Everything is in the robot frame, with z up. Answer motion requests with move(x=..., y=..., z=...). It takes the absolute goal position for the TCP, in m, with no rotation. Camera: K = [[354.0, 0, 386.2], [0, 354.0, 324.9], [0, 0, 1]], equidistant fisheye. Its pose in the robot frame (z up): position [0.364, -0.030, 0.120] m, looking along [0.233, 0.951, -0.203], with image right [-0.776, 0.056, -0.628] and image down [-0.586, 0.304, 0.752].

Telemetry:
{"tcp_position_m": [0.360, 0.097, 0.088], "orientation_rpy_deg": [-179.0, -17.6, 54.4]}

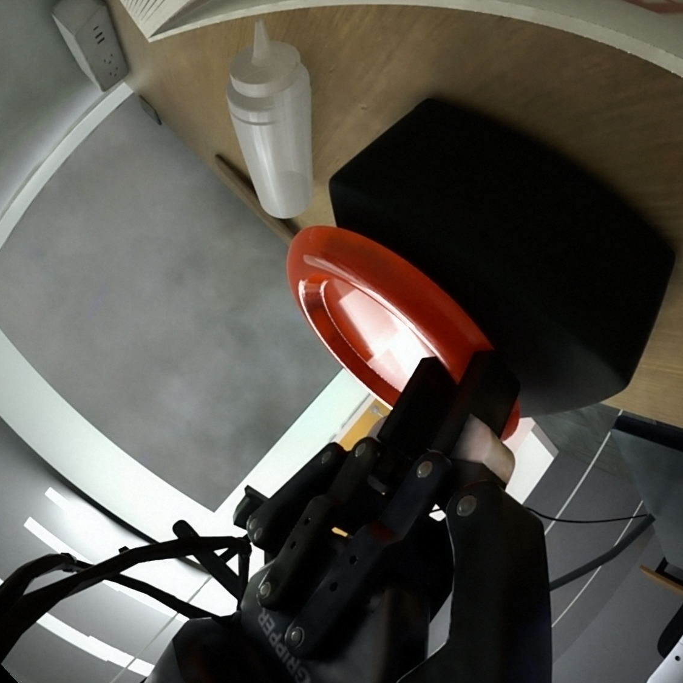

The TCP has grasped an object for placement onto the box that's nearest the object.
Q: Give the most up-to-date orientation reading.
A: [-179.0, -17.6, 54.4]

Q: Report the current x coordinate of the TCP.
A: 0.360 m

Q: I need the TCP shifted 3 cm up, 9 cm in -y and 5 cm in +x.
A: move(x=0.410, y=0.007, z=0.118)
